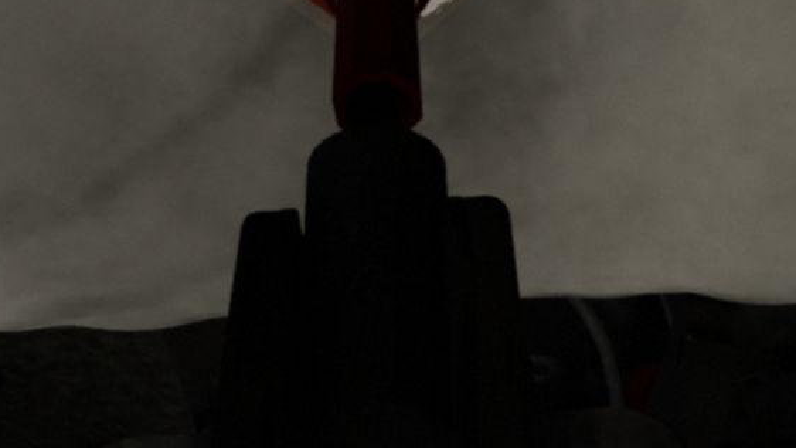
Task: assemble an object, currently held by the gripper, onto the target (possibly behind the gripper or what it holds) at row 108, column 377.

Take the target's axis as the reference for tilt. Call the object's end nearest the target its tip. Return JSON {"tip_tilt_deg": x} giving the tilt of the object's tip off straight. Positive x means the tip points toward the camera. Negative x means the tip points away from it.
{"tip_tilt_deg": 9}
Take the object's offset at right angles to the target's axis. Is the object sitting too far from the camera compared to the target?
No
